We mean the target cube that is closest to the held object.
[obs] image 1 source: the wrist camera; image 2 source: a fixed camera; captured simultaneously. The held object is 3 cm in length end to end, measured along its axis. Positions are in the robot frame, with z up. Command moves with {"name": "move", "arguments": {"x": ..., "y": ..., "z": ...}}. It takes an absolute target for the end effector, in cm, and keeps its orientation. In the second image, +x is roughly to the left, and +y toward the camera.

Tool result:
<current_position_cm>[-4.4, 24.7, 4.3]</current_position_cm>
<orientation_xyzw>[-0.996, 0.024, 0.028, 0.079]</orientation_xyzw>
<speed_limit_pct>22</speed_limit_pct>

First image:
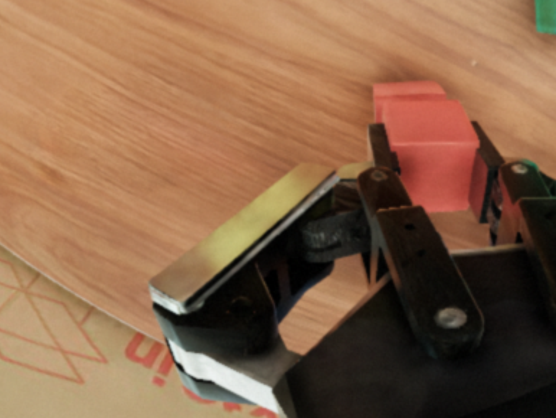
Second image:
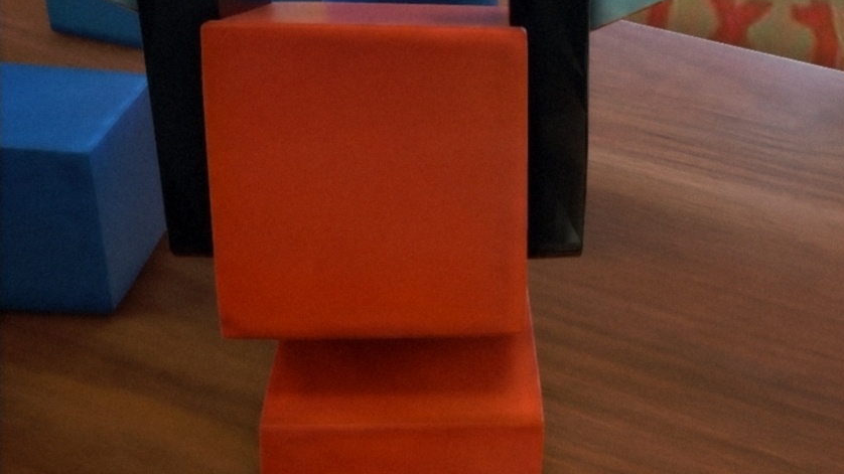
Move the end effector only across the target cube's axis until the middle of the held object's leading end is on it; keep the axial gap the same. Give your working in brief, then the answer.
Now at [-4.4, 24.7, 4.3]
Move by [-0.2, -0.1, 0.0]
x: -4.4 - 0.2 = -4.6
y: 24.7 - 0.1 = 24.6
z: 4.3 + 0.0 = 4.3
Final answer: {"name": "move", "arguments": {"x": -4.6, "y": 24.6, "z": 4.3}}

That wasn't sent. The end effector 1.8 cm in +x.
{"name": "move", "arguments": {"x": -2.6, "y": 24.7, "z": 4.3}}
